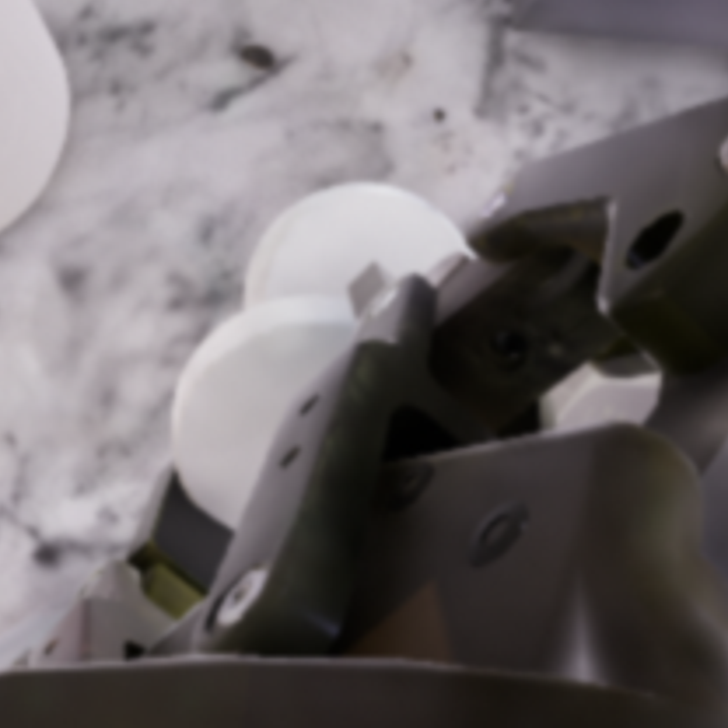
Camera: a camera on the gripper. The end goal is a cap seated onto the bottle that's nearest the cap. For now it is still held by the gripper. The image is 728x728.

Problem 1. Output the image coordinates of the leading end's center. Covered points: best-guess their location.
(304, 415)

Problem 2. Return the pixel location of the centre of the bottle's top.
(373, 298)

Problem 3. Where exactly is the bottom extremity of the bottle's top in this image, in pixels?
(373, 405)

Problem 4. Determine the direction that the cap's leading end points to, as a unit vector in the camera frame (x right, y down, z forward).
[-0.19, -0.24, 0.95]

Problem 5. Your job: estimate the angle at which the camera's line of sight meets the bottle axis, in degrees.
4.9

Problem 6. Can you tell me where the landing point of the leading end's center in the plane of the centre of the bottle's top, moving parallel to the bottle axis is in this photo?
(304, 409)

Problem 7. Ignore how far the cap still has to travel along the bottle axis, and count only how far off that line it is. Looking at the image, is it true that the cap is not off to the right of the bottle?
Yes

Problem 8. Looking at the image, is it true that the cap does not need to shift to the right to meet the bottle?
No

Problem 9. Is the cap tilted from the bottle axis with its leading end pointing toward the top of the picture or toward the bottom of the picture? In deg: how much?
Unclear from this view: probably between 45.0 degrees up and 5.0 degrees up. I'd look again from closer, or from another side.

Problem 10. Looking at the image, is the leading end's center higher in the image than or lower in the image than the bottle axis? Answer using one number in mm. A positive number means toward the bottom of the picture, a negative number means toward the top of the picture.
21.2

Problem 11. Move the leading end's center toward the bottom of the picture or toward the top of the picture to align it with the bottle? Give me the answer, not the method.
Up

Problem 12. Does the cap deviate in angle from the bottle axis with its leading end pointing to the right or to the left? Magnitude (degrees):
Can't tell exactly from this view: probably between 31.0 degrees left and 9.0 degrees right. I'd look again from closer, or from another side.
